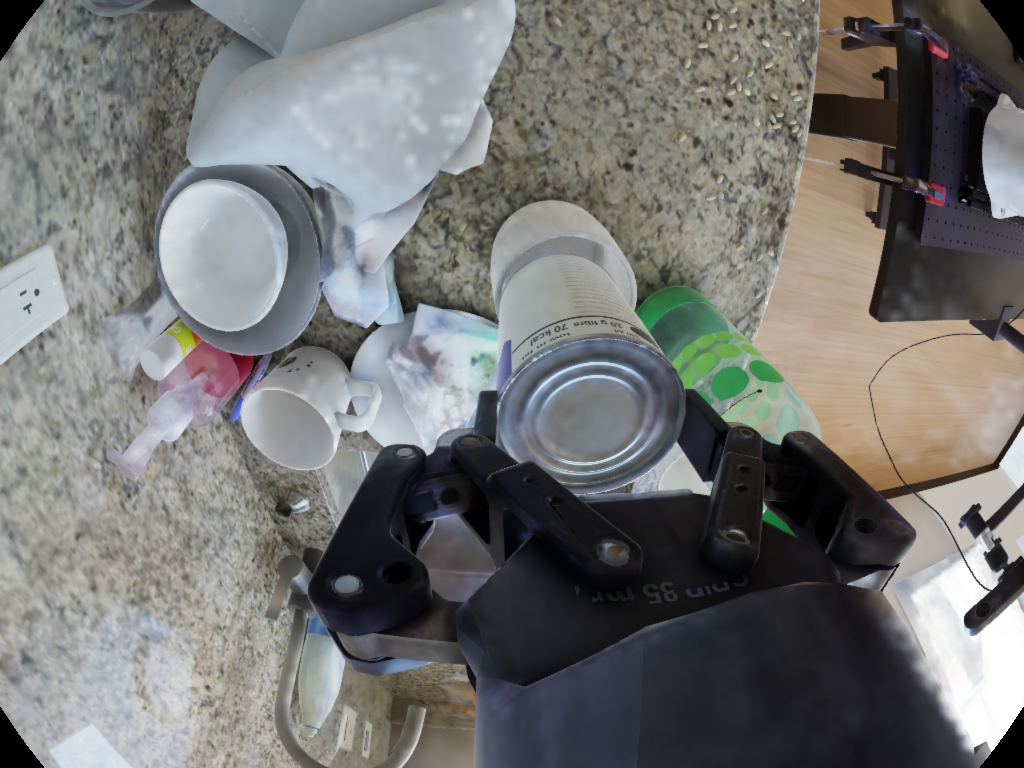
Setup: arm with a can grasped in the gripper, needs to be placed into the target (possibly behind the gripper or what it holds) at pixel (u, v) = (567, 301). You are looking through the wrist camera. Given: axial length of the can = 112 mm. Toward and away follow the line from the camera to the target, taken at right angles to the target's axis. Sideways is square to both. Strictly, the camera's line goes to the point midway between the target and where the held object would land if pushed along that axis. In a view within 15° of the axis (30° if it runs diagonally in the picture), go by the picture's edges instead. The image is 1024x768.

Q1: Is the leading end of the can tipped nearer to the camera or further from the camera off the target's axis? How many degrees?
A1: 2° further
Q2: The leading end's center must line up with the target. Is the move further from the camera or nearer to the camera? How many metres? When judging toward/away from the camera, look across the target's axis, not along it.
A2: 0.0035 m nearer
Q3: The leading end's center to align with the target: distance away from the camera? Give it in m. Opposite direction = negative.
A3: -0.0035
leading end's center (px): [560, 311]
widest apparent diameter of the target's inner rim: 133 px
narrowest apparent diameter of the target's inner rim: 121 px
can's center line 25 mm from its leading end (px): [565, 329]
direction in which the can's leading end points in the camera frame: [-0.01, -0.53, 0.85]
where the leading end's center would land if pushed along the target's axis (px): [559, 309]
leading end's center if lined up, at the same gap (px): [568, 303]
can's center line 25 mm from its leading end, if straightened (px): [566, 330]
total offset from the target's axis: 0.0073 m
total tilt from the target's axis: 2°
